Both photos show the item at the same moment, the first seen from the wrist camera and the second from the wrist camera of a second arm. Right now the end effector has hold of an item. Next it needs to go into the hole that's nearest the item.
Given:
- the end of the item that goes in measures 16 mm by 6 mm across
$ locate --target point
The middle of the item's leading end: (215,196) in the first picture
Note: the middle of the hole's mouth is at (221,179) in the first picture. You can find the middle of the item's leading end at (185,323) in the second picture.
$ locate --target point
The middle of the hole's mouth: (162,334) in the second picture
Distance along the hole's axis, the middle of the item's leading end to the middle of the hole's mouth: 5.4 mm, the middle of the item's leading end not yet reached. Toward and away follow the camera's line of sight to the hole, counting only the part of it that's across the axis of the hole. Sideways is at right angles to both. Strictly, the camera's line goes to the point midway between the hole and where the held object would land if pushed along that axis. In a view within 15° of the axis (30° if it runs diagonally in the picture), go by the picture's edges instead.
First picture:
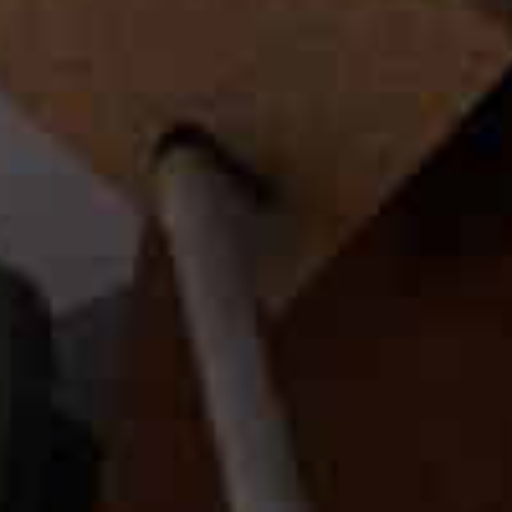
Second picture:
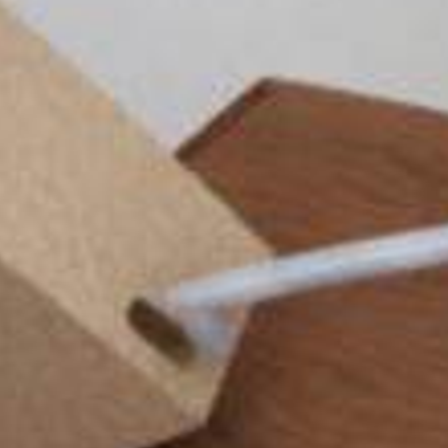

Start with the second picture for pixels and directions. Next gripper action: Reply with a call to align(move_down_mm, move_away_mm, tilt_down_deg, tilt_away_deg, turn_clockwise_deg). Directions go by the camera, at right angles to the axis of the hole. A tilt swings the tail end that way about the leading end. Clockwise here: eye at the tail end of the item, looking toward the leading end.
align(0.1, 0.1, -8, -11, -5)

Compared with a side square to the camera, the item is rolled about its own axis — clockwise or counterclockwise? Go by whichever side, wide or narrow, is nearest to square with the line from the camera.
counterclockwise
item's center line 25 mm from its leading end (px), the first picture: (244,305)
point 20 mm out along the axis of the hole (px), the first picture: (201,247)
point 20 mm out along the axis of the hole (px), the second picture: (252,297)
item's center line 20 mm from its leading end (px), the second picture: (295,298)
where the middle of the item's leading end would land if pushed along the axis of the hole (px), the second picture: (161,334)
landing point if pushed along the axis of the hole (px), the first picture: (220,178)
